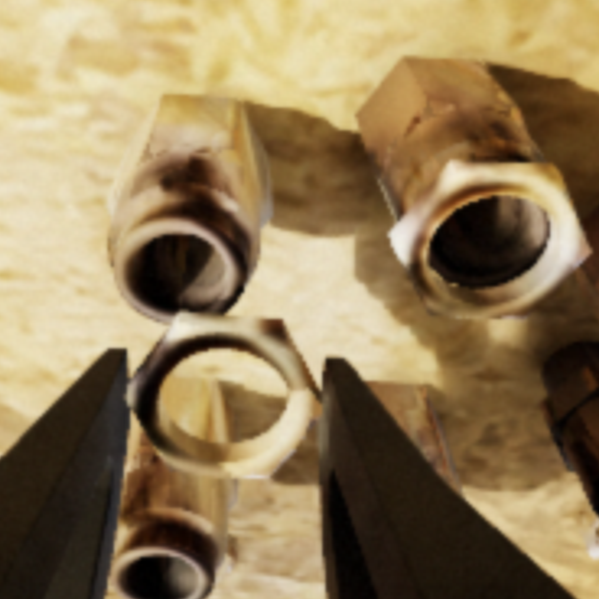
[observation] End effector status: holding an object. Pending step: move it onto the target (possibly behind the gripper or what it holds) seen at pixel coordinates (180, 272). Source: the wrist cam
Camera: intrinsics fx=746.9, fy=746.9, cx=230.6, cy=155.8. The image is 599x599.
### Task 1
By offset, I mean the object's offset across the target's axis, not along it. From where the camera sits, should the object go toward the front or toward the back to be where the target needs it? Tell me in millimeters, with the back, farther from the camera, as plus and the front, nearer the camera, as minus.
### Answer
-11 mm
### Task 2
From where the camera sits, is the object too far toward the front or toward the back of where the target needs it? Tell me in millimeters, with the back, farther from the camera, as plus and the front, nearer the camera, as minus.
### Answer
+11 mm
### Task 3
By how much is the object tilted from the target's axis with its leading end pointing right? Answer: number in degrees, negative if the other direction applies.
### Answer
1
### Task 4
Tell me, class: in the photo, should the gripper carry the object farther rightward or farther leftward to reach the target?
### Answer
It should carry it farther leftward.
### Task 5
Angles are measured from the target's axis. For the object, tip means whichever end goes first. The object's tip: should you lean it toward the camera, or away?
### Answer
toward
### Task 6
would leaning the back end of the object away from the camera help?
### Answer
yes
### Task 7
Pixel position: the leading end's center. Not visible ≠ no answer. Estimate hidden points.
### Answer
(225, 390)
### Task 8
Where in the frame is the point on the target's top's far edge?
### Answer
(176, 326)
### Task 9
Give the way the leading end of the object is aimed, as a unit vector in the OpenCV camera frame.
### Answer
[0.02, -0.32, 0.95]
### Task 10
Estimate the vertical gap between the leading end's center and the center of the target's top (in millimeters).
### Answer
13
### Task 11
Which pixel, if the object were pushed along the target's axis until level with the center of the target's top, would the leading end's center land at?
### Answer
(227, 333)
